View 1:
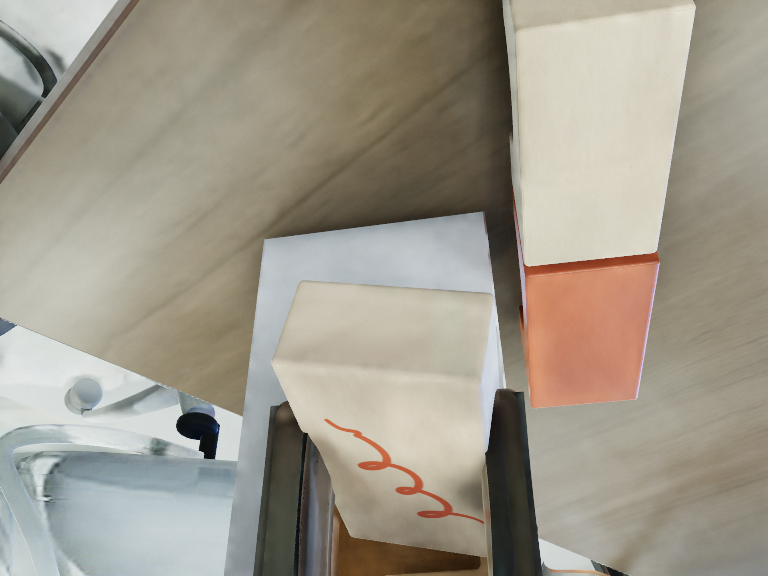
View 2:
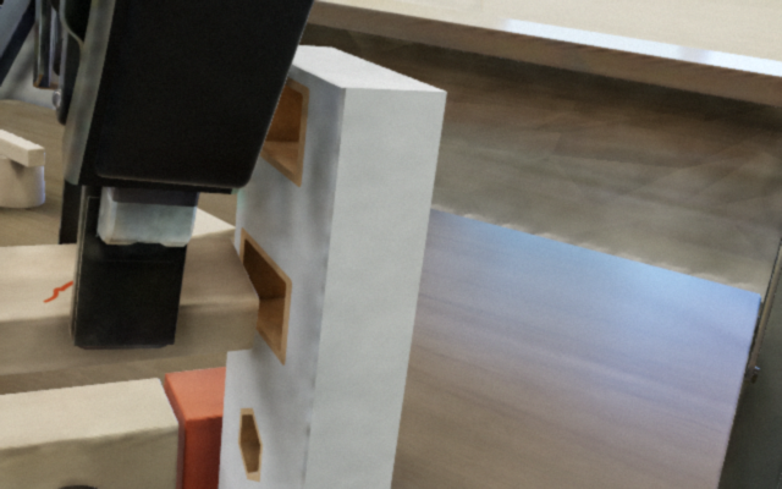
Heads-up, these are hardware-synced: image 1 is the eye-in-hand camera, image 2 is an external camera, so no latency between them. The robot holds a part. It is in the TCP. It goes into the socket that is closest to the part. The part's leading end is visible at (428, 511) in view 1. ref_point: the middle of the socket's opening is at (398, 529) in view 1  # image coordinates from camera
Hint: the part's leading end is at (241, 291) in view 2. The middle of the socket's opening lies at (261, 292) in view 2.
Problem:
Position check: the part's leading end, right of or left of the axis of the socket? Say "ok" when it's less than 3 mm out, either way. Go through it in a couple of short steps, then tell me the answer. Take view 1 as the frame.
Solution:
Leading end at (428, 511), socket at (398, 529)
Gap along the axis ≈ 2.9 mm
Pushed straight in, it lands at (430, 516)
Its miss has a component of 34.2 px right
Scale that way ≈ 5.1 px/mm
Offset = 34.2 / 5.1 = 6.7 mm
Answer: Right

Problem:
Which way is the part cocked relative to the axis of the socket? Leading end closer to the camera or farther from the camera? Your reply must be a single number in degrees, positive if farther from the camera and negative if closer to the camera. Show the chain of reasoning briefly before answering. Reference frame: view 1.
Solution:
If it were straight, the part would be seen about 24° from end-on
It's seen about 24° from end-on
Its back end leans 24 - 24 = 0°
Answer: 0

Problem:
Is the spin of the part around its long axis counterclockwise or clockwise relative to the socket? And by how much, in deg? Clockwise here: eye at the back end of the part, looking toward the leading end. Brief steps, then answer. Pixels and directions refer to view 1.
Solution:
Across its leading end, its midline runs from (357, 501) to (501, 521)
Matched to the socket, that would run from (355, 515) to (502, 506)
So it's rolled about 12° clockwise
Answer: Clockwise, 12 deg

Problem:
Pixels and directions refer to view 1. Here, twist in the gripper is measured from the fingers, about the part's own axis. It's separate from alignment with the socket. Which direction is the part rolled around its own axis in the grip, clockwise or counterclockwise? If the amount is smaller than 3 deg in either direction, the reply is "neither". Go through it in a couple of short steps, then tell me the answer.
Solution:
Across its leading end, its midline runs from (357, 501) to (501, 521)
Square in the fingers, that would run from (355, 514) to (502, 507)
So it's rolled about 11° clockwise
Answer: Clockwise

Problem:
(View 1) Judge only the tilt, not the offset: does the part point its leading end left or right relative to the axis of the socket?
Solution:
Left

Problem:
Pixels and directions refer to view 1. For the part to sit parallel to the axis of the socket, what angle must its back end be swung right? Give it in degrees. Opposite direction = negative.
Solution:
-2
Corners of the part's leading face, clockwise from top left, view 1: (366, 466), (506, 484), (497, 560), (348, 538)
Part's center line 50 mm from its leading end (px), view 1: (392, 367)
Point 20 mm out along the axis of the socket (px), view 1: (380, 486)
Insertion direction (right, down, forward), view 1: [0.18, 0.62, 0.77]
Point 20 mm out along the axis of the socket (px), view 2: (179, 298)
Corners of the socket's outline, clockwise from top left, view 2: (244, 237), (286, 283), (280, 353), (240, 300)
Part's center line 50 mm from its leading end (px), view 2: (24, 307)
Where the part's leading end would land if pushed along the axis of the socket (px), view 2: (253, 290)
